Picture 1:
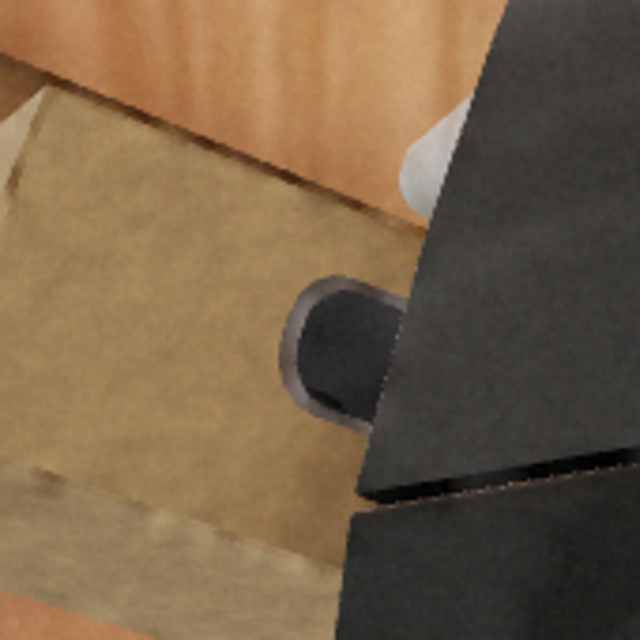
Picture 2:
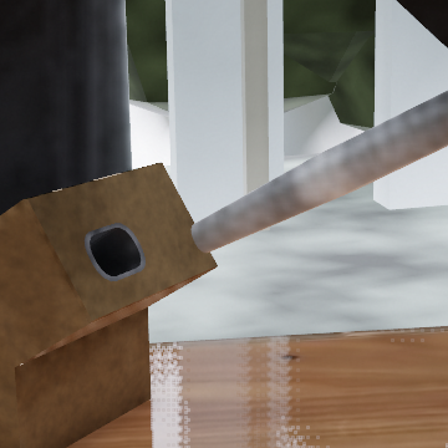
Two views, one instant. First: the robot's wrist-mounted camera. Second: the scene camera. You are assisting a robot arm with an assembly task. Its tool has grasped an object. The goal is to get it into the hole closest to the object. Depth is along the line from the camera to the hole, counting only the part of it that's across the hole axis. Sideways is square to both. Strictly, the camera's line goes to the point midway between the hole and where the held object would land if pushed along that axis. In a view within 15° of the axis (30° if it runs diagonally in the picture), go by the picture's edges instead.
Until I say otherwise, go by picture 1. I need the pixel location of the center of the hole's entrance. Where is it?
(384, 364)
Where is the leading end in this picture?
(452, 189)
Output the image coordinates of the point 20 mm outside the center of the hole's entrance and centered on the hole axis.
(530, 275)
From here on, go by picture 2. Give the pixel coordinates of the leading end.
(207, 235)
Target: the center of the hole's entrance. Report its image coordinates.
(115, 251)
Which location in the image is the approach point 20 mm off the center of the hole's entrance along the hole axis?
(193, 203)
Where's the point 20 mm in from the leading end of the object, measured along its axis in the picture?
(291, 194)
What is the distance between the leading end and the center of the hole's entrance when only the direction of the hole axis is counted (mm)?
16.0
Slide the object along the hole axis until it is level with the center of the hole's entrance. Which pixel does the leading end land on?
(145, 272)
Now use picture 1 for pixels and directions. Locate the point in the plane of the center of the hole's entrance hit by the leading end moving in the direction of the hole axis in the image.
(339, 264)
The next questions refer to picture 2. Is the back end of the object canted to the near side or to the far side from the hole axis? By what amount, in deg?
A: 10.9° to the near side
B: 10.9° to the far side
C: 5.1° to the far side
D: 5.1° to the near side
D
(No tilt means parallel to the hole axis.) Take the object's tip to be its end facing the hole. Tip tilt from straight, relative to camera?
5.1° away from the camera.
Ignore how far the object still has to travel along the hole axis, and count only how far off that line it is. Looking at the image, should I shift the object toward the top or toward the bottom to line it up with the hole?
Shift it toward the top of the image.
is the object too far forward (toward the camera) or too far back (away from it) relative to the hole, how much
too far back, 5.1 mm
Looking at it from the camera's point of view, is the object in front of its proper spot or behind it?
behind
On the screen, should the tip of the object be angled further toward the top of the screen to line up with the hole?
No
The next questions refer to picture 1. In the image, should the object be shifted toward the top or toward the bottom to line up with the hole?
Toward the bottom
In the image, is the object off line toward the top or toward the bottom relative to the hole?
Toward the top
